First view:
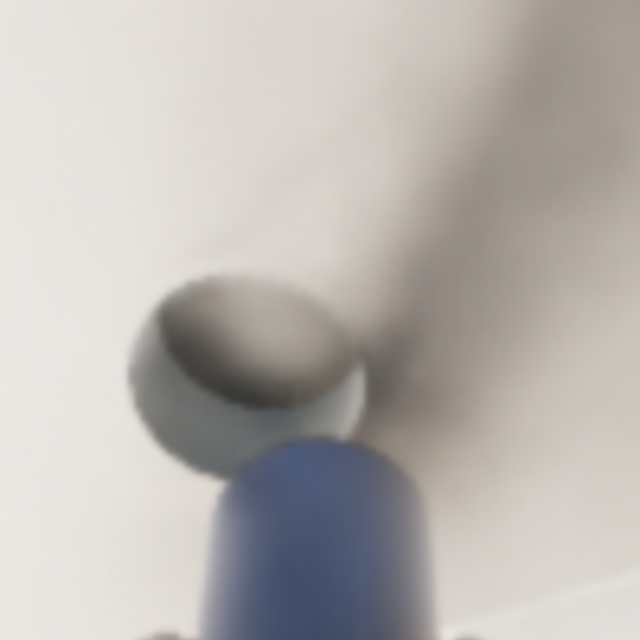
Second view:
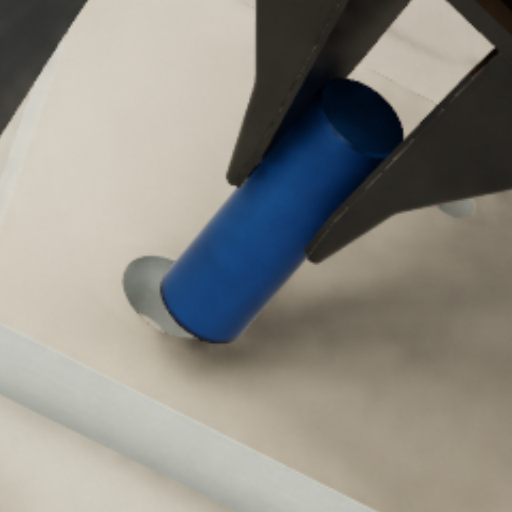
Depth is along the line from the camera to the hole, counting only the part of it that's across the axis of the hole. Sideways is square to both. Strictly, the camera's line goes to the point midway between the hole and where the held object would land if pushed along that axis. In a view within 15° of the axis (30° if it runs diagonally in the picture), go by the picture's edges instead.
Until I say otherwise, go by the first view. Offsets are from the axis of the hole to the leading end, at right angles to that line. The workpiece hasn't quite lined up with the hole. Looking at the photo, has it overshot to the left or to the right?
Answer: It has overshot to the right.
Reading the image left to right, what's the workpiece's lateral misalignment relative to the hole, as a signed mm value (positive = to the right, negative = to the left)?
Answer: +7.7 mm
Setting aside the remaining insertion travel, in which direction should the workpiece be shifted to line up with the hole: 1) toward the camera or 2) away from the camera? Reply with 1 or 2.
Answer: 1
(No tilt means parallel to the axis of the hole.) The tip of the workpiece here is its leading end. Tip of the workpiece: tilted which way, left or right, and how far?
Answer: 3° to the left
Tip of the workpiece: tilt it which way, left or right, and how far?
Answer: 3° to the right
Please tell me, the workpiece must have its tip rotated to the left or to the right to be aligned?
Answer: To the right.
